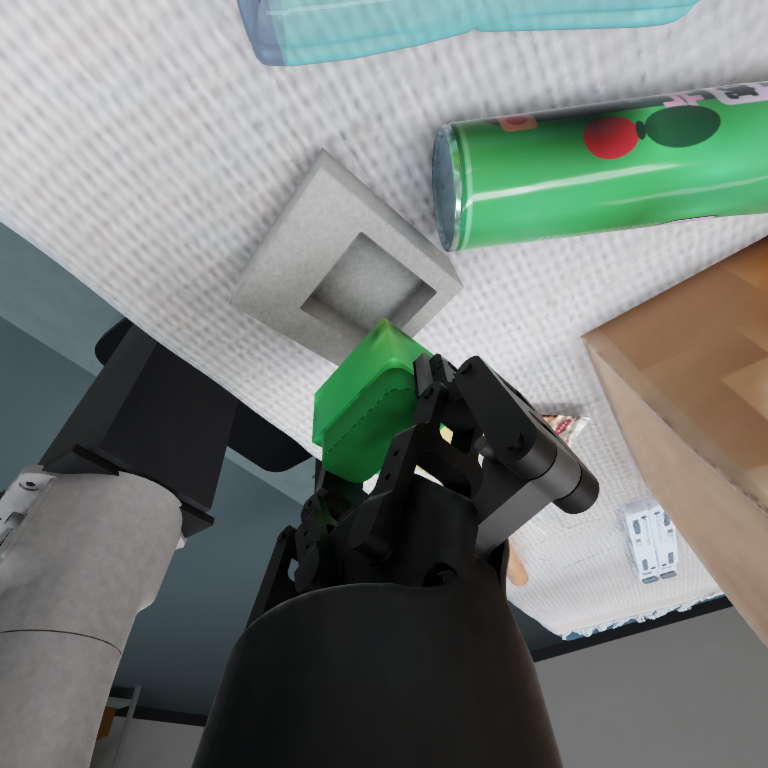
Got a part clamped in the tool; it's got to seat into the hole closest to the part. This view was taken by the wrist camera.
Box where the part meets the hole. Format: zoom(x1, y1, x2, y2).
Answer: zoom(230, 140, 590, 500)
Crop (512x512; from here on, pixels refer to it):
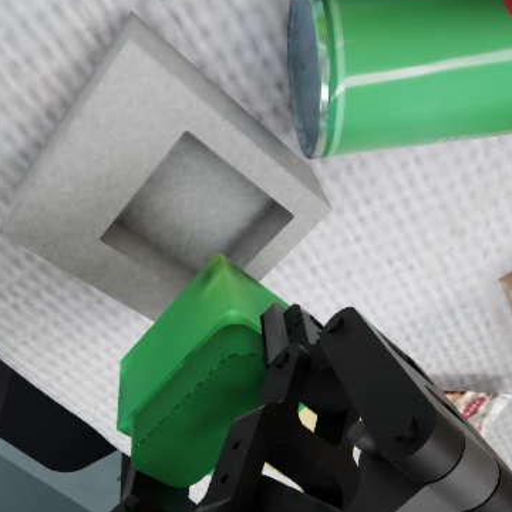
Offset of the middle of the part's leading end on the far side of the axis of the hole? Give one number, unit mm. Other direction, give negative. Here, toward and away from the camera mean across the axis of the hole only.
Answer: 26.1
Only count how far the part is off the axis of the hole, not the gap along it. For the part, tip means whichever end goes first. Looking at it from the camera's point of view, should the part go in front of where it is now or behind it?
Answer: front
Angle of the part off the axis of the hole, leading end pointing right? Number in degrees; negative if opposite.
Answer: -1
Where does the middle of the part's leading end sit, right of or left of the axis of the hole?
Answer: right
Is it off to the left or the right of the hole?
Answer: right
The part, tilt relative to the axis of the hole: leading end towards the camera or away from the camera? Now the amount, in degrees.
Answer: away, 6°
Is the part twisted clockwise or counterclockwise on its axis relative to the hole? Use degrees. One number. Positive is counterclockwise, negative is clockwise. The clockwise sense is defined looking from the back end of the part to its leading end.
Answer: -1
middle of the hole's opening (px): [197, 227]
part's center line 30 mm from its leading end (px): [235, 395]
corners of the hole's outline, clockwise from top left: [186, 129], [295, 216], [206, 306], [98, 239]
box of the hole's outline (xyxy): [98, 129, 295, 306]
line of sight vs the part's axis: 36°
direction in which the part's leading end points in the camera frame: [-0.11, -0.57, 0.82]
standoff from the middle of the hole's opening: 55.3 mm
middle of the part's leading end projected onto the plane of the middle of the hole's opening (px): [213, 274]
